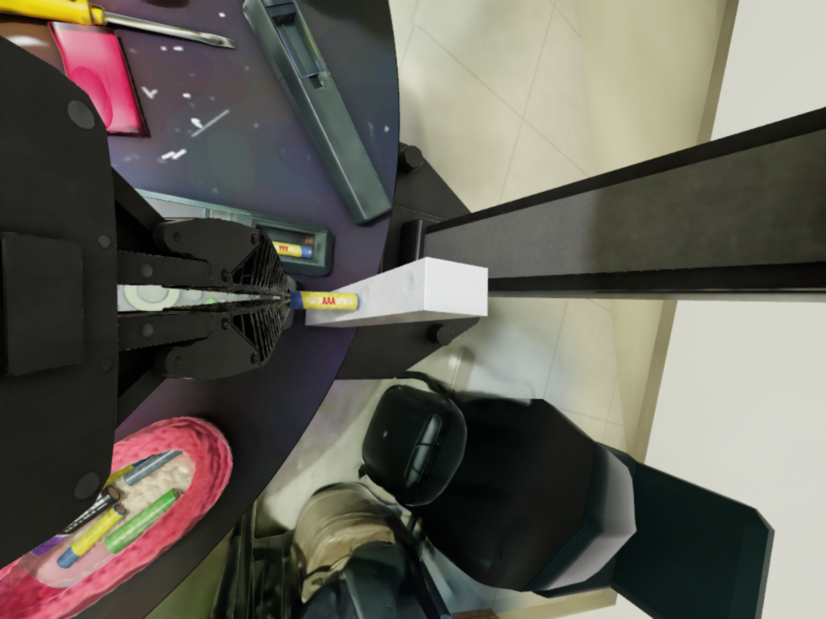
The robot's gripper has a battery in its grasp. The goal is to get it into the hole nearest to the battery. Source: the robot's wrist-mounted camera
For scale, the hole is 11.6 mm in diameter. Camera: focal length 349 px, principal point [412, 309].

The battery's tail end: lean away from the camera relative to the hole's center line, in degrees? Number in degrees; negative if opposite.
+8.4
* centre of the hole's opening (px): [365, 293]
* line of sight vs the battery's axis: 76.8°
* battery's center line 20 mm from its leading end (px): [324, 300]
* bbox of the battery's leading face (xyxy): [355, 293, 359, 309]
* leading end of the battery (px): [357, 301]
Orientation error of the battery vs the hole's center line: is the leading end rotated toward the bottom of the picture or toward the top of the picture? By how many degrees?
up, 4.0°
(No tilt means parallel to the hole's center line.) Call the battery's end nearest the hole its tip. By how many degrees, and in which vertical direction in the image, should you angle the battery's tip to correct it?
4.0° down
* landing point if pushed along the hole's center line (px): [360, 301]
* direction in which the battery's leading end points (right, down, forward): [0.93, 0.02, 0.38]
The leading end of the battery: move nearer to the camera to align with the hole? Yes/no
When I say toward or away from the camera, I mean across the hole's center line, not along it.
yes
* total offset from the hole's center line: 9 mm
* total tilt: 9.3°
